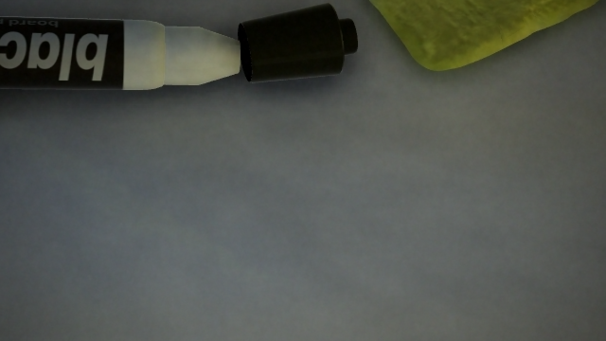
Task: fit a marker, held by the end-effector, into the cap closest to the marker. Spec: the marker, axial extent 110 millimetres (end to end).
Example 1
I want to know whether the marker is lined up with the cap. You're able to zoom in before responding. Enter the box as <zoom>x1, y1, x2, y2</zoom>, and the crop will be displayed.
<zoom>70, 0, 330, 260</zoom>
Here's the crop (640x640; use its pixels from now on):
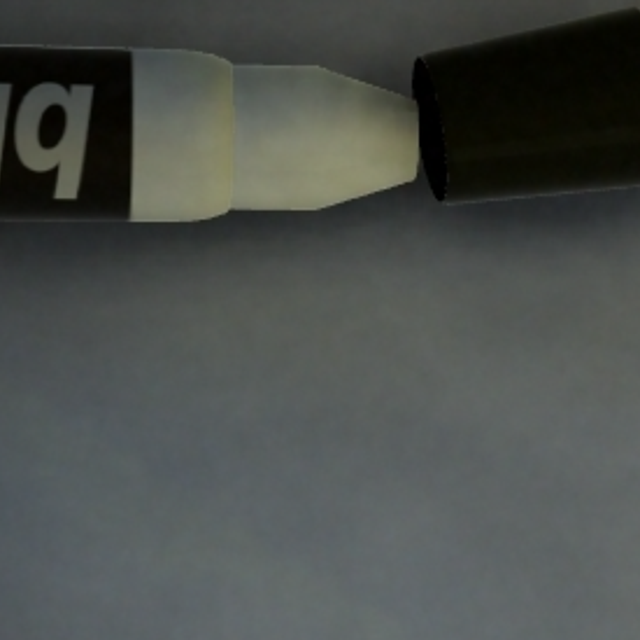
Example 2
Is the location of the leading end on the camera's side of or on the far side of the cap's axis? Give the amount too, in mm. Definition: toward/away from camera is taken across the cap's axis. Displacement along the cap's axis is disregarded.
far side, 1 mm
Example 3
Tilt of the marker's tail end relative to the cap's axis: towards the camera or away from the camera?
away
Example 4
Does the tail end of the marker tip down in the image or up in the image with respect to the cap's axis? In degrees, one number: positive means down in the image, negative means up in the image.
-10
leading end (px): [414, 140]
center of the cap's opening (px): [431, 129]
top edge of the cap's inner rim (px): [420, 56]
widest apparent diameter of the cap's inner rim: 146 px
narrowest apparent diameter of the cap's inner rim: 26 px
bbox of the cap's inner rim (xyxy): [414, 57, 449, 201]
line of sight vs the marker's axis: 84°
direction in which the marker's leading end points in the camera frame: [0.99, 0.01, 0.14]
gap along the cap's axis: 2 mm
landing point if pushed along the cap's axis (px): [430, 137]
